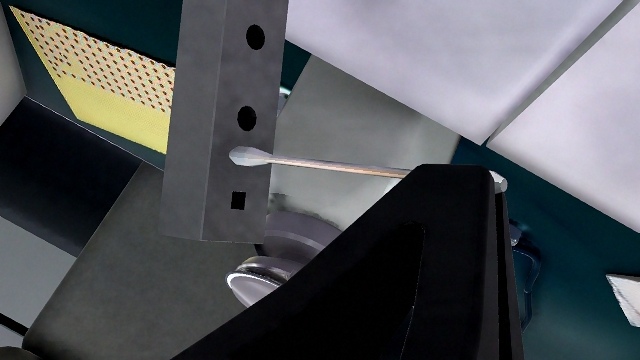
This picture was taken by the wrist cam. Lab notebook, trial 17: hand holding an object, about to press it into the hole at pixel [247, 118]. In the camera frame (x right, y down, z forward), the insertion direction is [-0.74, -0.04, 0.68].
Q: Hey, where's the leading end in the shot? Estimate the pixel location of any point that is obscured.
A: (232, 154)

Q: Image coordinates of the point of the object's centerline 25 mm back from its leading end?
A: (306, 163)

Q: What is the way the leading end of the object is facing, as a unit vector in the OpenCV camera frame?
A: [-0.71, -0.09, 0.70]

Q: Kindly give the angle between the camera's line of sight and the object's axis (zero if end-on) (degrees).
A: 39

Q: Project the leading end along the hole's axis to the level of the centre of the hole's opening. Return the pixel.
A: (228, 154)

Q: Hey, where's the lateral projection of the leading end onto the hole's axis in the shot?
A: (251, 118)

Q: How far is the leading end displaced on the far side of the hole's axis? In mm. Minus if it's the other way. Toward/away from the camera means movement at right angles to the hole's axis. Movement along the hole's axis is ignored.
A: -6.0

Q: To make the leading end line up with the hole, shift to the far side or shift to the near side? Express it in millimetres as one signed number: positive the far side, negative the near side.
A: +6.0

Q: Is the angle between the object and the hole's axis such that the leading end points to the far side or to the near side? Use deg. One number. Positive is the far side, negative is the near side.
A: +2

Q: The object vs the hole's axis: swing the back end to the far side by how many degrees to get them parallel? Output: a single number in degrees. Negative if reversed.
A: +2

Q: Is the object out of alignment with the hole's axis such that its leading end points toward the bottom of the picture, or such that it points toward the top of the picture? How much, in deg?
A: 3 degrees up
